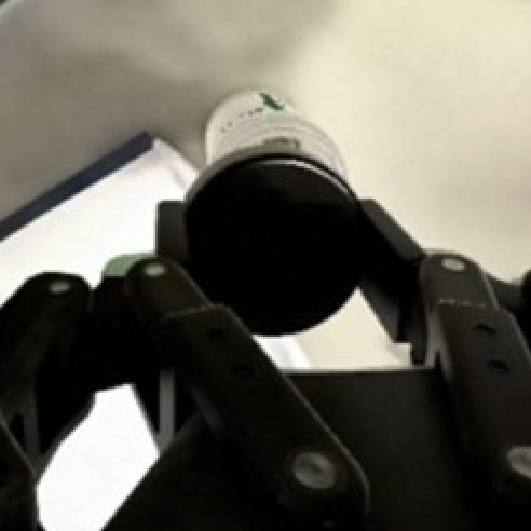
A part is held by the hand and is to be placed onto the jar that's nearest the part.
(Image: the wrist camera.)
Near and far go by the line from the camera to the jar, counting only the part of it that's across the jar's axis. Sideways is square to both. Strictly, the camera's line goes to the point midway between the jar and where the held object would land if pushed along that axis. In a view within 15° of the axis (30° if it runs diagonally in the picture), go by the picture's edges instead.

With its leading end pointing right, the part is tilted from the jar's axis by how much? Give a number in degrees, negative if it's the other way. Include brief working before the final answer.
Leading end at [266, 231]
10 mm back along its center line: [272, 244]
If it were straight, that would be at [270, 244]
The difference has a component of 1.6 px right
At about 3.83 px/mm, that's 1.6 / 3.83 = 0.4 mm
Its rear end leans asin(0.4 / 10) = 2° that way, so its leading end points left
Answer: -2
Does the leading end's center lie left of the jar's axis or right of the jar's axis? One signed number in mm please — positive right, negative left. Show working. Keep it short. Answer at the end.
Leading end at [266, 231], jar at [282, 193]
Gap along the axis ≈ 28.2 mm
Pushed straight on, it lands at [256, 203]
Its miss has a component of 27.6 px left
Scale that way ≈ 3.09 px/mm
Offset = 27.6 / 3.09 = 8.9 mm
Answer: -8.9
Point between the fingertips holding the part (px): [262, 228]
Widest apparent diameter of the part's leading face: 180 px
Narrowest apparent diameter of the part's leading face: 170 px
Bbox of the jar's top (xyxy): [216, 128, 349, 256]
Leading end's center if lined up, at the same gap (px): [296, 220]
